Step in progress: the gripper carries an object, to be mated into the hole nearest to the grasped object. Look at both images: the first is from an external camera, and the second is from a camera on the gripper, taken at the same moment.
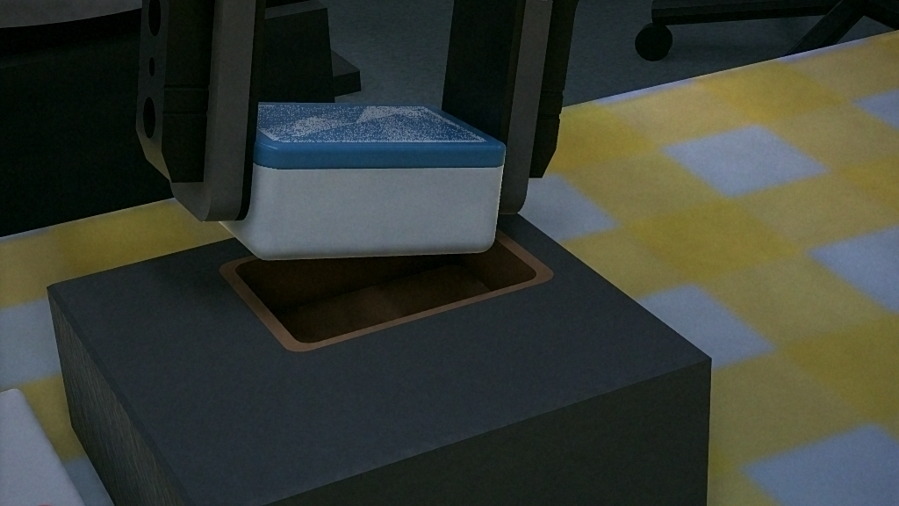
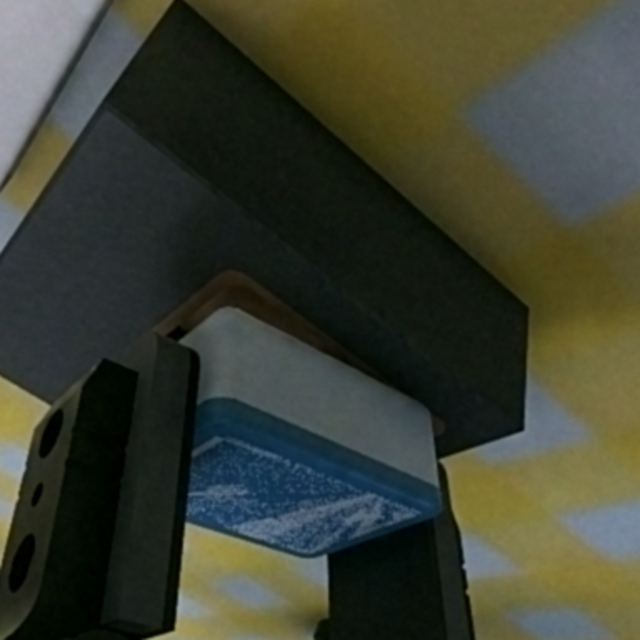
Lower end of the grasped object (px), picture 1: (344, 232)
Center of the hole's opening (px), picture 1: (384, 271)
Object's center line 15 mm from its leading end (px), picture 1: (353, 145)
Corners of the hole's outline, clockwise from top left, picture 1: (230, 266), (455, 207), (543, 276), (301, 346)
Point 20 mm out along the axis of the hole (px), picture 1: (376, 162)
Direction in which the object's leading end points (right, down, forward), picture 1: [-0.11, 0.95, 0.29]
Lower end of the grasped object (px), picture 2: (274, 394)
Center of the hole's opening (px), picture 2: (282, 390)
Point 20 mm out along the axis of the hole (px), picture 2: (252, 489)
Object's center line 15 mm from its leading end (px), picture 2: (272, 480)
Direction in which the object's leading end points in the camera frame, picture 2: [0.04, -0.83, 0.56]
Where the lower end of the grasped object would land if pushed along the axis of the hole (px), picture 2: (283, 365)
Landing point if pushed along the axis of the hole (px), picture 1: (347, 264)
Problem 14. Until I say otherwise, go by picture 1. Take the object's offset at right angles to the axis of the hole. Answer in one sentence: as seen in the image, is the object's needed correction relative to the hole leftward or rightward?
Its needed correction is rightward.
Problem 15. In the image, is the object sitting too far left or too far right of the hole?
Left
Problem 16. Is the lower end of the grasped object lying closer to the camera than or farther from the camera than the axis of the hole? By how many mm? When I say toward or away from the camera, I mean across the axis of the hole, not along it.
Farther, 3.5 mm
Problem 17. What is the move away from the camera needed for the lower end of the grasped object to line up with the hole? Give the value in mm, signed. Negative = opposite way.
-3.5
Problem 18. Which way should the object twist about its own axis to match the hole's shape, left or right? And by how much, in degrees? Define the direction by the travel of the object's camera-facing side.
Right, 2°
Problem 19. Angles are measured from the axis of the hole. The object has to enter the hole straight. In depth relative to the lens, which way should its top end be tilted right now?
Toward the lens
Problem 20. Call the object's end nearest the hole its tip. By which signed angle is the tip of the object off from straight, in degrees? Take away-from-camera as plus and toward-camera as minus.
-10°
